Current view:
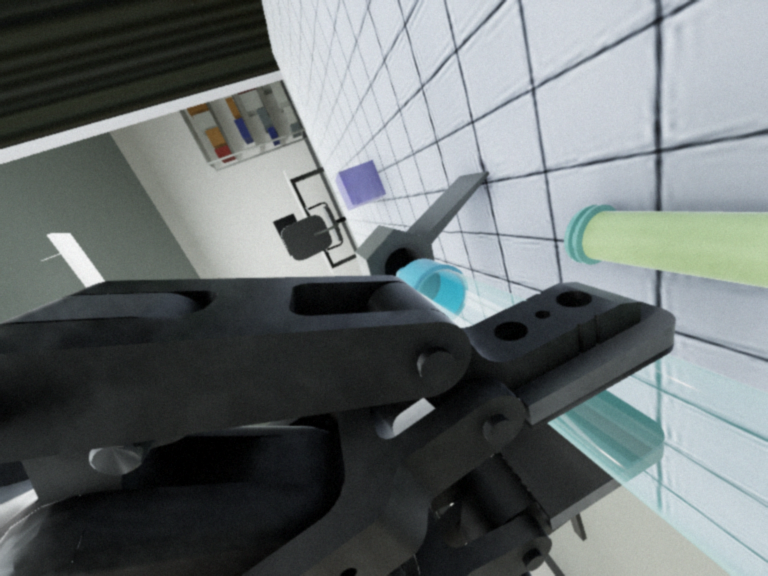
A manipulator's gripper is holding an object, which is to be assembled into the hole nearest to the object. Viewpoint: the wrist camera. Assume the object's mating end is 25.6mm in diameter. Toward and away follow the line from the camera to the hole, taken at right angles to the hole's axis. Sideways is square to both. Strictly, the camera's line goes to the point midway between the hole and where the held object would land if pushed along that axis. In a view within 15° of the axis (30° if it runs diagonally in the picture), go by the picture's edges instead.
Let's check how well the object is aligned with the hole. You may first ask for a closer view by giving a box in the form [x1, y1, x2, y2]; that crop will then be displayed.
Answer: [340, 210, 490, 360]
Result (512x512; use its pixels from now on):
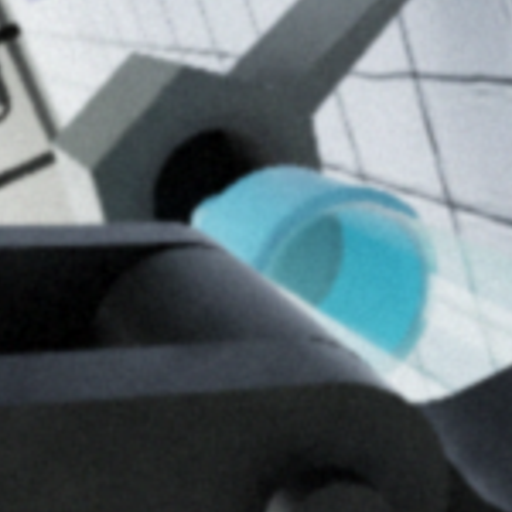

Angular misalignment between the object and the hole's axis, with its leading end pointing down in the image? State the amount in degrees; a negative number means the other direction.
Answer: 1

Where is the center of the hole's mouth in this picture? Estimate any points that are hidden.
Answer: (218, 197)

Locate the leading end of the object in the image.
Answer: (216, 223)

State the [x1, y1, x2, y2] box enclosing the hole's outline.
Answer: [152, 128, 281, 263]

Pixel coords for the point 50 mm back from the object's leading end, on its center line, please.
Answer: (352, 302)

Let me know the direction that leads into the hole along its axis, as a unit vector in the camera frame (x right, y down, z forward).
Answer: [-0.31, -0.28, 0.91]

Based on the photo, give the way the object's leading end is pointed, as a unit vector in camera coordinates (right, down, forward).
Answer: [-0.33, -0.27, 0.90]

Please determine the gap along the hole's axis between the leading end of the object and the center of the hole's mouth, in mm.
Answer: 4 mm

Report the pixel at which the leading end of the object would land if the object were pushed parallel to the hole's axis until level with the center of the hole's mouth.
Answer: (209, 218)
